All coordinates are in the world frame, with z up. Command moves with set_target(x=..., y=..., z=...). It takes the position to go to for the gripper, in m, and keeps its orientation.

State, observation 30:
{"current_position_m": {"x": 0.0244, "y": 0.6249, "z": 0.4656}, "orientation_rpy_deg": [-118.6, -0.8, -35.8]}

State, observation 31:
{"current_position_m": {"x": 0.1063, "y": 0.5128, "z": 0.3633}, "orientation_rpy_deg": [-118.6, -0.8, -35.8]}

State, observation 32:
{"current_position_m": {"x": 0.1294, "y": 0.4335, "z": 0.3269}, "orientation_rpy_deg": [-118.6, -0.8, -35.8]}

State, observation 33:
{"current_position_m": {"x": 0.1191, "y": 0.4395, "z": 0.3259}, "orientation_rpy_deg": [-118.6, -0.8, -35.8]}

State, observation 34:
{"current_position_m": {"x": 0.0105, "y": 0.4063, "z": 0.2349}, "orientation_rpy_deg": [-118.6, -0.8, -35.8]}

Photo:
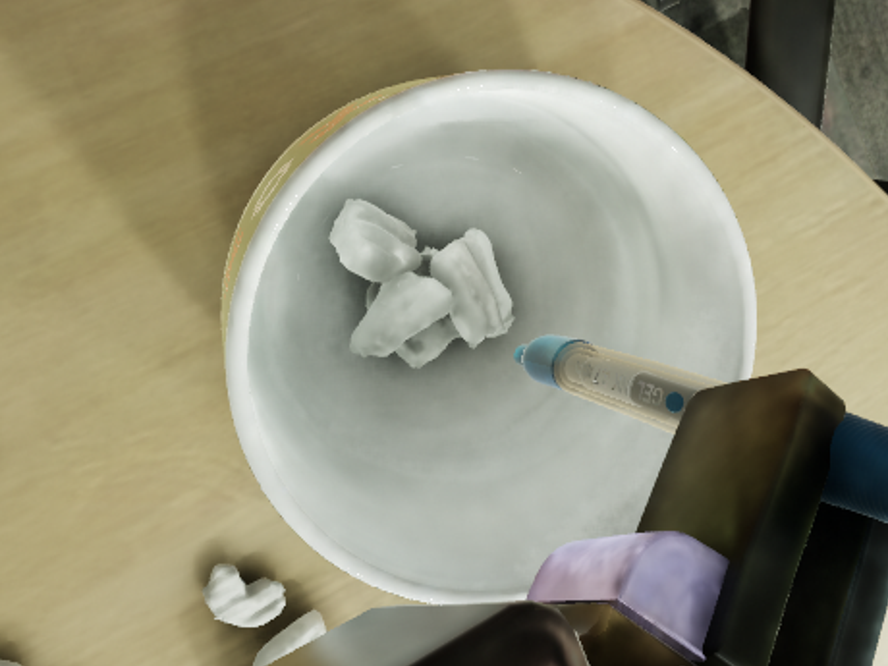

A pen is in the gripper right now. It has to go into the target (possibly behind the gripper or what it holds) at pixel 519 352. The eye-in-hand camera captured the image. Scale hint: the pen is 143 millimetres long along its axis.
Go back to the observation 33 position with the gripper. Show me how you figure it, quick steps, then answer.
Now at {"x": 0.0105, "y": 0.4063, "z": 0.2349}
Move by {"x": 0.1086, "y": 0.0332, "z": 0.0910}
x: 0.0105 + 0.1086 = 0.1191
y: 0.4063 + 0.0332 = 0.4395
z: 0.2349 + 0.0910 = 0.3259
Answer: set_target(x=0.1191, y=0.4395, z=0.3259)
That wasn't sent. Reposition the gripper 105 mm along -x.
set_target(x=-0.0945, y=0.4063, z=0.2349)
